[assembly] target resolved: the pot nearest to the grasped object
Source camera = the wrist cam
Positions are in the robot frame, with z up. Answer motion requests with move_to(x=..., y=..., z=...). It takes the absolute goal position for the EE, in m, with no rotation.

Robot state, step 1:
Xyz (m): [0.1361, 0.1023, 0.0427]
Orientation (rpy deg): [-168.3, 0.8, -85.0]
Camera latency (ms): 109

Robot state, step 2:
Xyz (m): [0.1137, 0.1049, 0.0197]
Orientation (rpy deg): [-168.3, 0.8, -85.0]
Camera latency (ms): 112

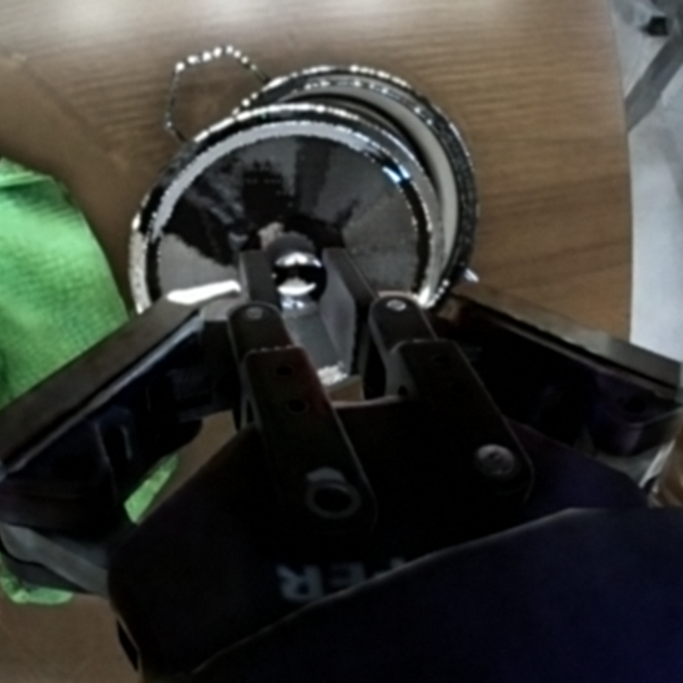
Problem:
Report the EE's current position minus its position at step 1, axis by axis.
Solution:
[-0.0224, 0.0026, -0.0230]
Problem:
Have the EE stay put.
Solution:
move_to(x=0.1137, y=0.1049, z=0.0197)
